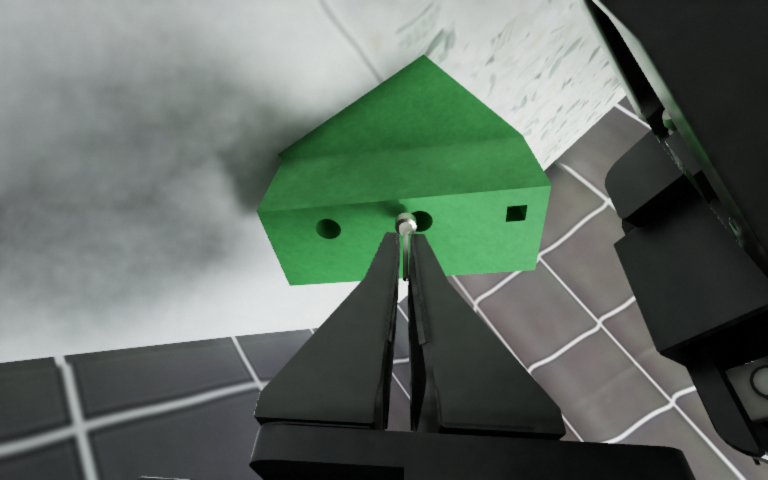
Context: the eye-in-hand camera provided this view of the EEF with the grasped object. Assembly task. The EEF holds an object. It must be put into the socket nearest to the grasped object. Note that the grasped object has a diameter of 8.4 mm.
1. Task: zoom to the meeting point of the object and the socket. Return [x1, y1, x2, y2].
[350, 150, 470, 270]
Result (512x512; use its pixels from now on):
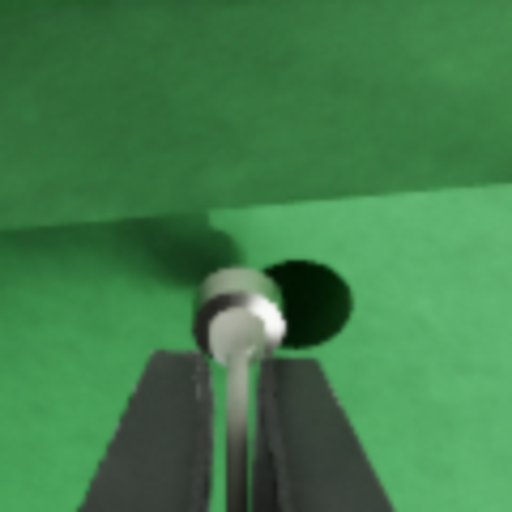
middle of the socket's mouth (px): (296, 305)
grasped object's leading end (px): (238, 304)
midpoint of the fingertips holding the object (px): (232, 406)
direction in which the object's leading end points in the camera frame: [0.05, -0.61, 0.79]
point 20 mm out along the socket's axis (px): (304, 443)
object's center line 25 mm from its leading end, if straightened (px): (240, 490)
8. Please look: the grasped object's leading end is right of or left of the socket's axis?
left
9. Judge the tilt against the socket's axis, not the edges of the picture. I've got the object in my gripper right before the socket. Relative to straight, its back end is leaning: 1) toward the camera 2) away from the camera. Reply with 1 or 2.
1
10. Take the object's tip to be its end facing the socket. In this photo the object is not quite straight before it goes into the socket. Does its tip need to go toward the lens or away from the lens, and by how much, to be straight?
Toward the lens, 3°
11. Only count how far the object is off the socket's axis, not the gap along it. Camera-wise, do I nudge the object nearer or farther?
farther
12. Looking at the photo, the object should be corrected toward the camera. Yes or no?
No
